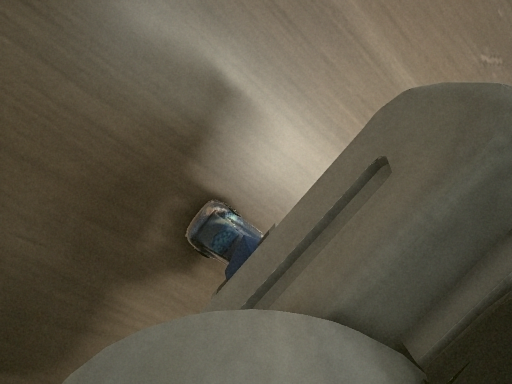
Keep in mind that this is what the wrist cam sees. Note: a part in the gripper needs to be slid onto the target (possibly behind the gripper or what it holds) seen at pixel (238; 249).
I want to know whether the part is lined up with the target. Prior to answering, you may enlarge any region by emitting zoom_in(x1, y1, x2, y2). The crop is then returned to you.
zoom_in(200, 210, 300, 310)
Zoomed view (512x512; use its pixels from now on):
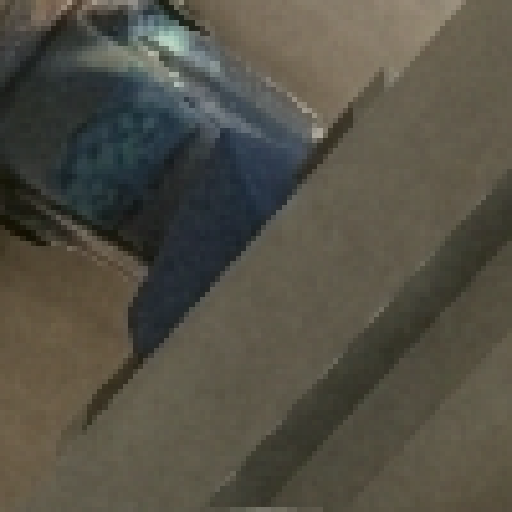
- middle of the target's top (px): (199, 203)
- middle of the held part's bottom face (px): (273, 255)
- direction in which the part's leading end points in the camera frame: [-0.19, -0.33, 0.92]
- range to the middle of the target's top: 20.0 cm
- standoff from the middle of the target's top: 12 mm
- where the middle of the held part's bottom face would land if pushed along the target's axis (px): (242, 211)
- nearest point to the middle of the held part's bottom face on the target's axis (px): (228, 247)
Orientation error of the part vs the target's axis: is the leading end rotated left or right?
right
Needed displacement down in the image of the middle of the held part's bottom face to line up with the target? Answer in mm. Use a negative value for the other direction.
-2
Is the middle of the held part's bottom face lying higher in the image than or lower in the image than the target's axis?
lower
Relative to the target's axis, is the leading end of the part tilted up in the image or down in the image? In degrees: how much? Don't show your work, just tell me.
up, 5°
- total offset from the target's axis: 5 mm
